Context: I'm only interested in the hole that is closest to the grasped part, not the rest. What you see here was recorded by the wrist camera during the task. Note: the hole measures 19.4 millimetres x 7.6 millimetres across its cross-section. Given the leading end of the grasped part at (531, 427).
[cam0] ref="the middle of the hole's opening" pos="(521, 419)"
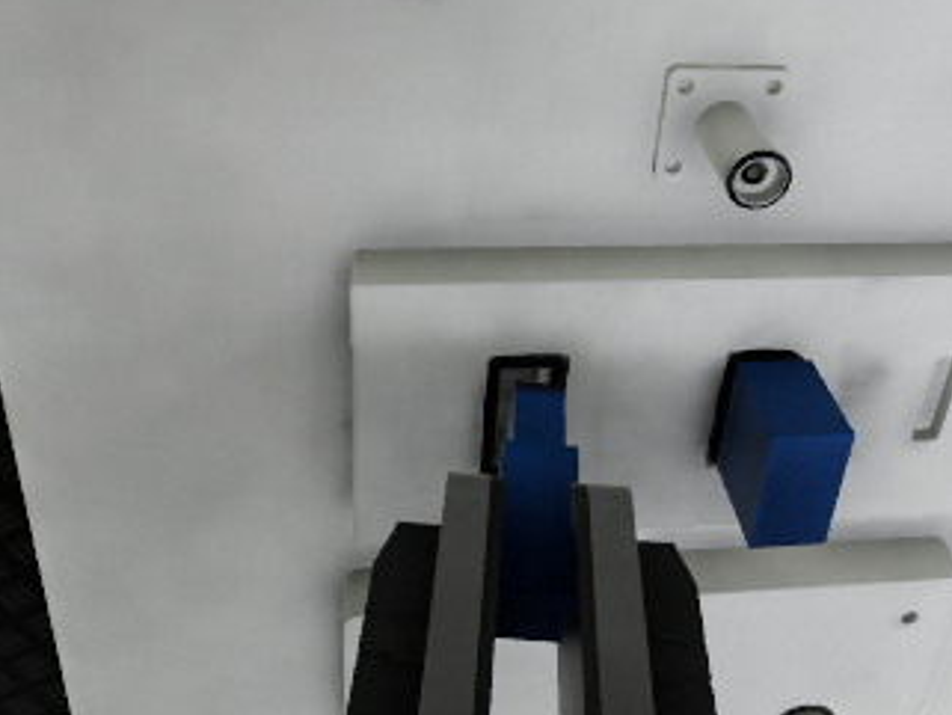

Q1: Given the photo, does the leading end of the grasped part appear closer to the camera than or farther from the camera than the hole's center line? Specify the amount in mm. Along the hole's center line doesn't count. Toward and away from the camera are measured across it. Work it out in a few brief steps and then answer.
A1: Leading end at (531, 427), hole at (521, 419)
Gap along the axis ≈ 9.0 mm
Pushed straight in, it lands at (523, 381)
Its miss has a component of 37.5 px closer to the camera
Scale that way ≈ 5.18 px/mm
Offset = 37.5 / 5.18 = 7.2 mm
Answer: Closer, 7.2 mm

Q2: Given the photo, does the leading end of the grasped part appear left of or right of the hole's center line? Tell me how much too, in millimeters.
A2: Right, 1.3 mm

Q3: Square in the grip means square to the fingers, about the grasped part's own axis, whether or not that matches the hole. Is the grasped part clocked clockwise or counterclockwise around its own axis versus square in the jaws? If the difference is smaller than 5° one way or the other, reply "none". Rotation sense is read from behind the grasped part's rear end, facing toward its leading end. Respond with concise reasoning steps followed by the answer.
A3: Across its leading end, its midline runs from (508, 425) to (555, 429)
Square in the fingers, that would run from (507, 425) to (555, 429)
So it's rolled about 2° clockwise
Answer: none

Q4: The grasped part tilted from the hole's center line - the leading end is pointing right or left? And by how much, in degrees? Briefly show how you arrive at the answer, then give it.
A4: Leading end at (531, 427)
20 mm back along its center line: (530, 569)
If it were straight, that would be at (553, 554)
The difference has a component of 26.2 px left
At about 8.52 px/mm, that's 26.2 / 8.52 = 3.1 mm
Its rear end leans asin(3.1 / 20) = 9° that way, so its leading end points right
Answer: Right, 9°

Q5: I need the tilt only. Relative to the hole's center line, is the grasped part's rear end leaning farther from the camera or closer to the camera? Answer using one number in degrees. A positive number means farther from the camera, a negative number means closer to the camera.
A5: 7

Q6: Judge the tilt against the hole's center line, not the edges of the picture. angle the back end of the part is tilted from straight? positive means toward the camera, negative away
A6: -7°

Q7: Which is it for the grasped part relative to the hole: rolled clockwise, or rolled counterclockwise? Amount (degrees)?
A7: Clockwise, 2°

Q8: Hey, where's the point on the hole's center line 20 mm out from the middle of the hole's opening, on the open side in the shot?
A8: (539, 533)
